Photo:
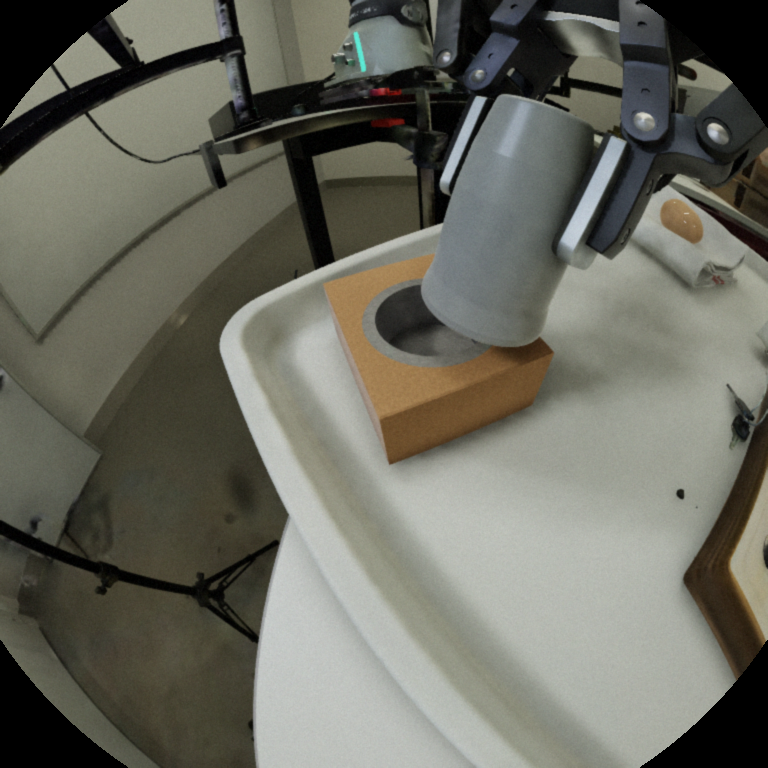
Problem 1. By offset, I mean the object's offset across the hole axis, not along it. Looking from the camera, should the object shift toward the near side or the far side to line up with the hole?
Far side
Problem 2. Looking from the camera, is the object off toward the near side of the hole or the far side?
Near side
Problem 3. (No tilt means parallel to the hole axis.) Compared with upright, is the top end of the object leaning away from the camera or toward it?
away
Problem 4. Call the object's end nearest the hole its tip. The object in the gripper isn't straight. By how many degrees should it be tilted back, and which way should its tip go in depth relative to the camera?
3°, tip away from the camera
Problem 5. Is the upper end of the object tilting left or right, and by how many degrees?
Right, 11 degrees
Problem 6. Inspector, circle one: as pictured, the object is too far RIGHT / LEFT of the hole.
Right
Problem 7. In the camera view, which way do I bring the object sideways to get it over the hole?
To the left
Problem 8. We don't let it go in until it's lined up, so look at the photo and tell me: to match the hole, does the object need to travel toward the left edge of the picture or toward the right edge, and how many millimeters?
Toward the left edge, 20.0 mm
